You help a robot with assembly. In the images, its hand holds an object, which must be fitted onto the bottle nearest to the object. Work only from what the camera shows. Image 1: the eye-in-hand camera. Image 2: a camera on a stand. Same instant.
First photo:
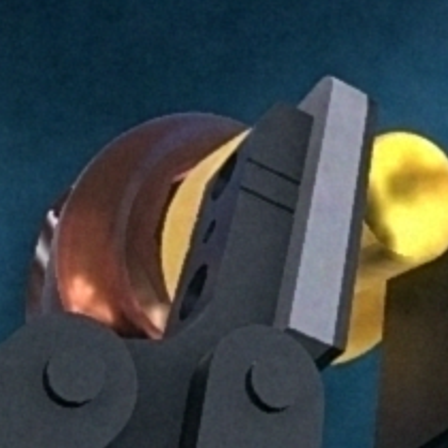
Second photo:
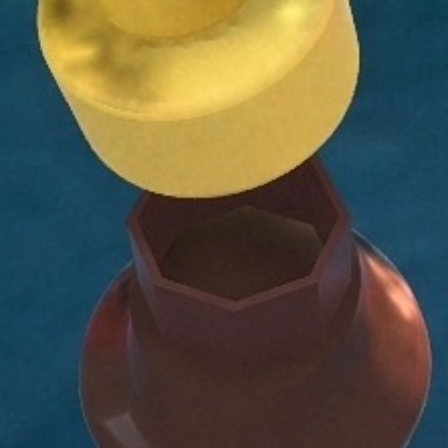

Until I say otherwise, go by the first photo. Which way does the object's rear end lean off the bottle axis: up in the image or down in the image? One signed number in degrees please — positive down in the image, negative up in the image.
-4
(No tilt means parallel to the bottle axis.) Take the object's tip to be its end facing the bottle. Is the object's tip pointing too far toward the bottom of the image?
Yes
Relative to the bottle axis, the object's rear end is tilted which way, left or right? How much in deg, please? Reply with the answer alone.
Right, 9°
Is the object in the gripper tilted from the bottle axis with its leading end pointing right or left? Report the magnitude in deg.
Left, 9°
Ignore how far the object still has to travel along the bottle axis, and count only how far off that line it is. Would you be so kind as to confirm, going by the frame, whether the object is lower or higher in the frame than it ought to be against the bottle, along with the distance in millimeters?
Lower, 5.5 mm
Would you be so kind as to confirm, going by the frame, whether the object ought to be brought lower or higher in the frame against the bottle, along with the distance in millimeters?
Higher, 5.5 mm
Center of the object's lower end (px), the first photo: (267, 253)
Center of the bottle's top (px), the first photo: (230, 230)
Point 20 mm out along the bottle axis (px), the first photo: (258, 217)
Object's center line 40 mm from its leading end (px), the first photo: (391, 202)
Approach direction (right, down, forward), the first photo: [-0.31, 0.32, 0.90]
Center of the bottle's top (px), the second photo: (238, 216)
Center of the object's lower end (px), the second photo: (220, 84)
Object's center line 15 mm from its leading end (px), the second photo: (189, 2)
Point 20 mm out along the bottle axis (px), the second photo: (227, 115)
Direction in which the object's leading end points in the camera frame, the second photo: [0.20, 0.44, 0.87]
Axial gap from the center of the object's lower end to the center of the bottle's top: 19.4 mm
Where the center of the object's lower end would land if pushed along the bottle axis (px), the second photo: (231, 183)
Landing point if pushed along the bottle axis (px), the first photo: (239, 263)
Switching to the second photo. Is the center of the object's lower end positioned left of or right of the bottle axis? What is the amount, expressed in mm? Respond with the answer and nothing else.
Left, 0.5 mm
